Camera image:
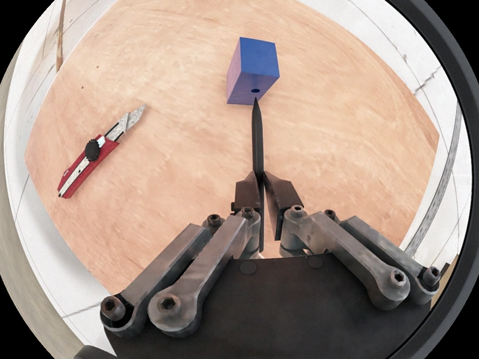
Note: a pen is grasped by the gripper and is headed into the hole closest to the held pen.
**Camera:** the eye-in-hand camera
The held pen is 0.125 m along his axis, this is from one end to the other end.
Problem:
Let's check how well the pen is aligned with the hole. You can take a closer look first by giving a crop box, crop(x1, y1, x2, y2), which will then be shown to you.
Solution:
crop(210, 60, 310, 160)
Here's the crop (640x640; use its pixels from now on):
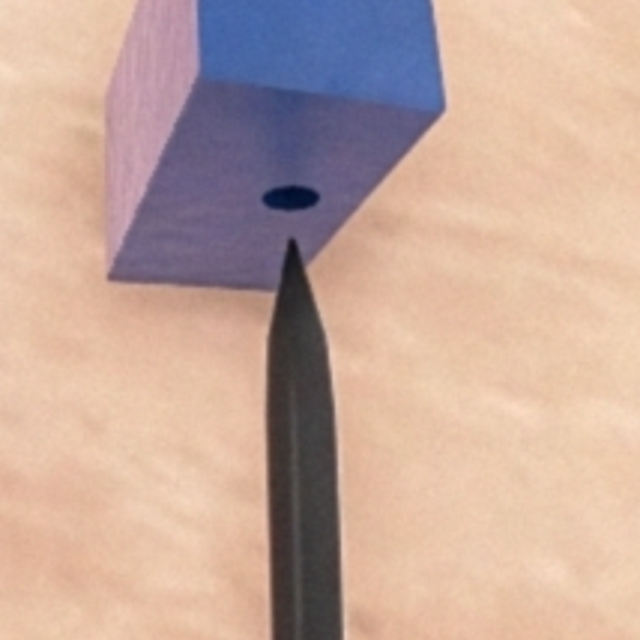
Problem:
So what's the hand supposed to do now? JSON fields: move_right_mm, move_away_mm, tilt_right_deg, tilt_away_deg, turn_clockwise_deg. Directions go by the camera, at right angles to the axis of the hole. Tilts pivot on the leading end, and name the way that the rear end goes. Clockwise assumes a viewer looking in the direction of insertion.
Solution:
{"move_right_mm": 0.2, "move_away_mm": -3.1, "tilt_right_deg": 0, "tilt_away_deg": 0, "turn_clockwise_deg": 0}
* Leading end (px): (292, 239)
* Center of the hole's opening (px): (290, 198)
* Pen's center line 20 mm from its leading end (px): (298, 385)
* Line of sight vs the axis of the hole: 63.4°
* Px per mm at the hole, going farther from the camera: 3.5
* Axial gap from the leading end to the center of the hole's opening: 4.4 mm
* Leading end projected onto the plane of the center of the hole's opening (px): (290, 209)
